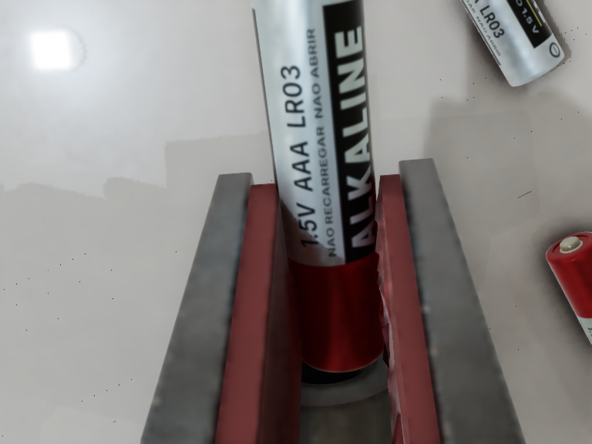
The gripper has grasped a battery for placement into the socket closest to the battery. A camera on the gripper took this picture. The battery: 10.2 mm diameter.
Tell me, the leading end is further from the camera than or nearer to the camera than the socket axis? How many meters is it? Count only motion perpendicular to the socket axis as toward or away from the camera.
Nearer, 0.0046 m
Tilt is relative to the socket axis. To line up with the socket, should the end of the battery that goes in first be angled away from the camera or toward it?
toward
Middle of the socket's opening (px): [327, 361]
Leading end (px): [341, 354]
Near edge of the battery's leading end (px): [345, 382]
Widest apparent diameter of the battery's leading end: 86 px
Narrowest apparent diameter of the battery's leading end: 52 px
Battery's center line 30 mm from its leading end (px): [316, 101]
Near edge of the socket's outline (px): [329, 383]
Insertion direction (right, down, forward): [0.11, 0.96, 0.27]
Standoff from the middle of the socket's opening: 0.0031 m
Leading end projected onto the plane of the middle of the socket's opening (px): [344, 378]
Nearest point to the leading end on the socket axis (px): [324, 338]
